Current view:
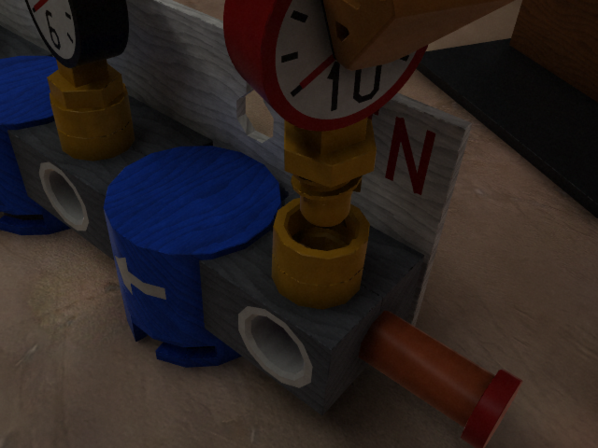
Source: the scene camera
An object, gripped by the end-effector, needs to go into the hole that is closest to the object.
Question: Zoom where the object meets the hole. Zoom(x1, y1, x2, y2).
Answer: zoom(140, 80, 440, 380)
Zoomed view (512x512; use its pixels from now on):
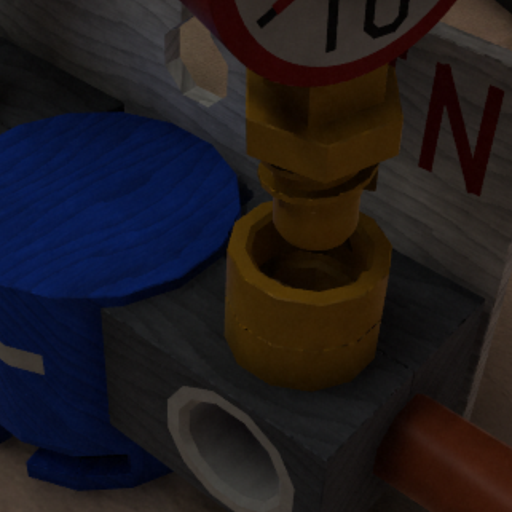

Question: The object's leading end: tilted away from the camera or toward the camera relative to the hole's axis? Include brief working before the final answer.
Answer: If it were straight, the object would be seen about 50° from end-on
It's seen about 47° from end-on
Its rear end leans 50 - 47 = 3° toward the camera, so its leading end points away from the camera
So: Away

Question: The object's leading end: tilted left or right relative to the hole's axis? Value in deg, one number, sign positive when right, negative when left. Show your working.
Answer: Leading end at [314, 225]
30 mm back along its center line: [323, 85]
If it were straight, that would be at [330, 79]
The difference has a component of 6.3 px left
At about 6.39 px/mm, that's 6.3 / 6.39 = 1.0 mm
Its rear end leans asin(1.0 / 30) = 2° that way, so its leading end points right
So: 2

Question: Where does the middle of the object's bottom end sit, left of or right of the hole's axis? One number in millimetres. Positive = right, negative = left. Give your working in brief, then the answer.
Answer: Leading end at [314, 225], hole at [310, 246]
Gap along the axis ≈ 4.7 mm
Pushed straight in, it lands at [312, 245]
Its miss has a component of 2.1 px right
Scale that way ≈ 5.58 px/mm
Offset = 2.1 / 5.58 = 0.4 mm
So: 0.4

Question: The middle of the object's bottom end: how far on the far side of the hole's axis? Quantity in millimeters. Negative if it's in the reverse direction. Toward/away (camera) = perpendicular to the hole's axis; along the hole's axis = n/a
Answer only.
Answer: 0.4

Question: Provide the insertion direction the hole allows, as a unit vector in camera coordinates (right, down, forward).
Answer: [-0.05, 0.75, 0.66]

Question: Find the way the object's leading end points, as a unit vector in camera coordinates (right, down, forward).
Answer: [-0.01, 0.71, 0.70]
